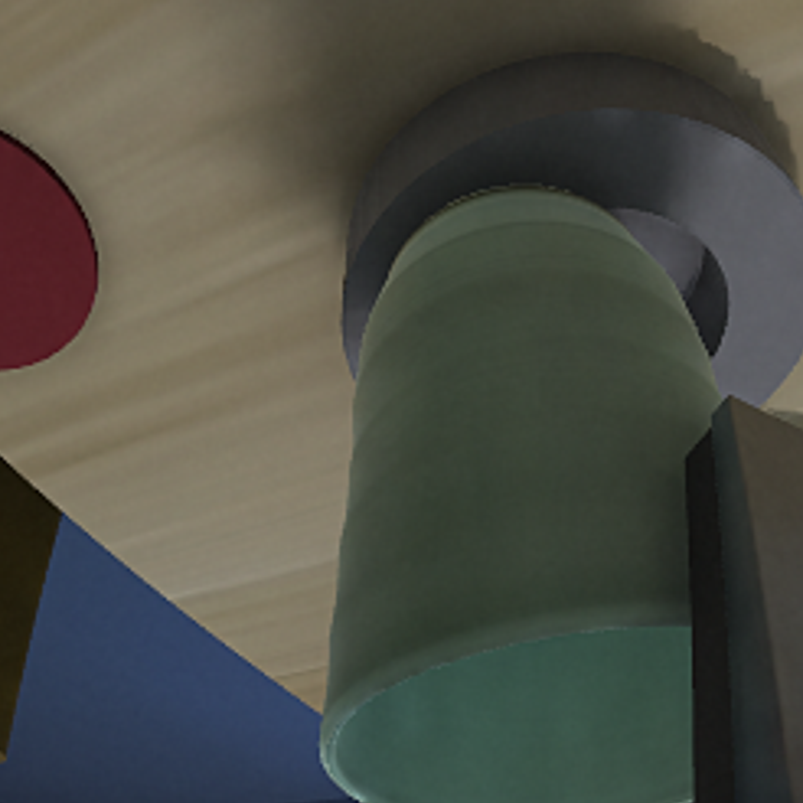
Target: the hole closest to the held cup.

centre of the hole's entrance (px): (591, 331)
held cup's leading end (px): (516, 295)
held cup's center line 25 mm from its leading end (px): (527, 369)
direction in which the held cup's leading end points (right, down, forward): [-0.06, -0.69, 0.72]
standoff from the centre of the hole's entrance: 0.51 cm
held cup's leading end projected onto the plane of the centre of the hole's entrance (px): (514, 282)
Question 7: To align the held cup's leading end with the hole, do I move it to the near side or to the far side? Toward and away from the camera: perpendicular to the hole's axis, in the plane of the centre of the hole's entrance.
far side
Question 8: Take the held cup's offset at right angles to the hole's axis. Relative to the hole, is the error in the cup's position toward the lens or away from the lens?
Toward the lens
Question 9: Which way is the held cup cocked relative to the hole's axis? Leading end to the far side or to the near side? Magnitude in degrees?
1° to the far side
